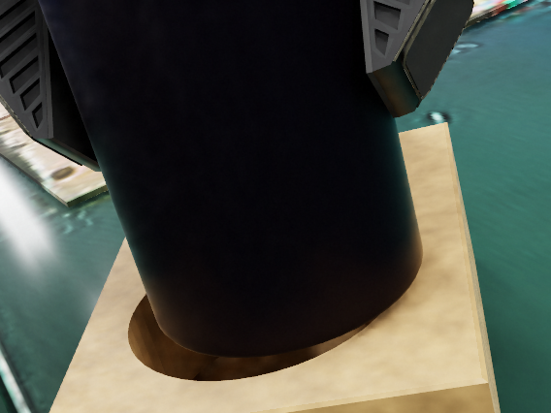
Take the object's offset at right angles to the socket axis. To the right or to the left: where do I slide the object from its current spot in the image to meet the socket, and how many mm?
To the left, 6.5 mm
